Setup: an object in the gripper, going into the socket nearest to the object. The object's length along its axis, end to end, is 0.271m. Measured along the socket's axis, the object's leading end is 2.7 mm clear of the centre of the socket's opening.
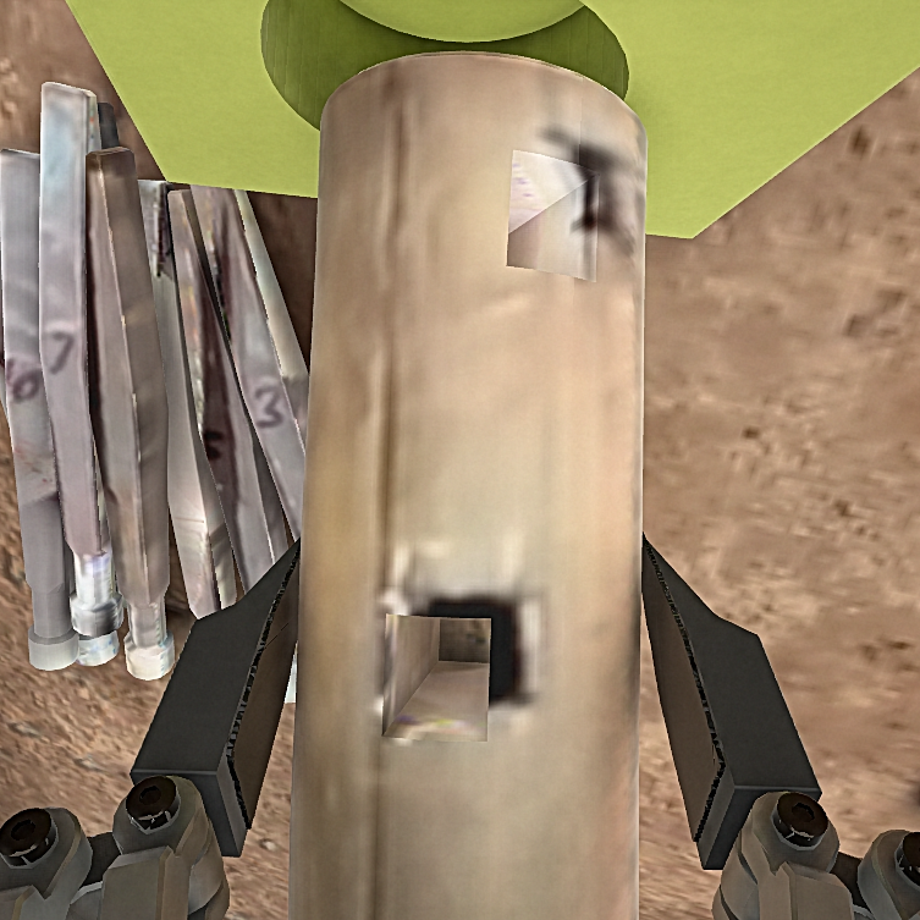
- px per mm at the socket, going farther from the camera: 3.1
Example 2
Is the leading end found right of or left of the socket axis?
right
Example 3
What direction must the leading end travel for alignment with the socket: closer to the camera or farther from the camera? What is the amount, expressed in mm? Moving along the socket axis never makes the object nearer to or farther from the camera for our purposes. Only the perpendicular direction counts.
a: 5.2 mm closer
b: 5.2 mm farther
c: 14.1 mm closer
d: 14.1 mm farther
c
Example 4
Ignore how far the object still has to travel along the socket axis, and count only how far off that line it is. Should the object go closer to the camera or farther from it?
Closer
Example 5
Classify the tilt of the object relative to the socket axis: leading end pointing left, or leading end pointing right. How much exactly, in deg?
left, 1°
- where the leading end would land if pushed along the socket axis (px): (478, 128)
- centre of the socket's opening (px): (439, 86)
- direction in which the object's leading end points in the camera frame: [0.03, -1.00, 0.05]
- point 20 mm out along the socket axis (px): (433, 196)
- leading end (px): (477, 142)
